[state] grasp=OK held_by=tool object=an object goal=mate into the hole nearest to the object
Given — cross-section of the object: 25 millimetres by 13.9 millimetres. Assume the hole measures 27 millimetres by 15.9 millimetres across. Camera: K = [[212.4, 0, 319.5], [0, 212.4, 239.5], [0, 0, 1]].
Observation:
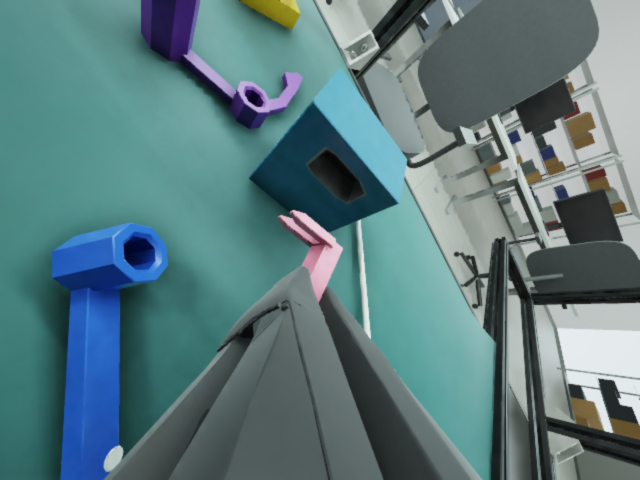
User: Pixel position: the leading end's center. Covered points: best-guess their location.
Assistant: (312, 230)
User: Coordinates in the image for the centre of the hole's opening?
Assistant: (337, 179)
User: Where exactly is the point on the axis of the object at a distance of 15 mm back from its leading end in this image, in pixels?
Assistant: (294, 266)
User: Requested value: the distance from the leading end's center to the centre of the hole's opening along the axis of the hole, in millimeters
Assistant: 34.1 mm
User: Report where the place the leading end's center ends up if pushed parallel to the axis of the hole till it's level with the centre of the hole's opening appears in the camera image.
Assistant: (338, 175)
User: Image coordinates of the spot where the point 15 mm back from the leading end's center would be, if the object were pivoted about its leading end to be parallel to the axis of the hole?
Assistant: (297, 264)
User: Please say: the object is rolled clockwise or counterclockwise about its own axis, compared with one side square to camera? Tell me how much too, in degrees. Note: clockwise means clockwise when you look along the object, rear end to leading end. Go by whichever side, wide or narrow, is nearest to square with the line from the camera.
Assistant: clockwise, 26 degrees
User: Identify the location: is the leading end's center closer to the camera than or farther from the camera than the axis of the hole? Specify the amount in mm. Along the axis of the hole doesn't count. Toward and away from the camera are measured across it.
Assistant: closer, 2.2 mm
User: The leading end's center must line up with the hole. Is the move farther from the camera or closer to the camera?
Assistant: farther
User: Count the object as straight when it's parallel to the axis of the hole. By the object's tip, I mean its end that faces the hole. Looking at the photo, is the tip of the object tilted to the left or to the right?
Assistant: To the right.
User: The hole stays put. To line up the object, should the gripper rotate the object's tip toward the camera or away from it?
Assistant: Rotate the tip 11° away from the camera.
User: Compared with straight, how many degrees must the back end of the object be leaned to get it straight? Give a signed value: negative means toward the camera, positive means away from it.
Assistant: -11°
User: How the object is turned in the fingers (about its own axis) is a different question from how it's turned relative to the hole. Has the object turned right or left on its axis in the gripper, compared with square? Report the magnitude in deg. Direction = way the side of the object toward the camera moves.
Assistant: right, 2 degrees
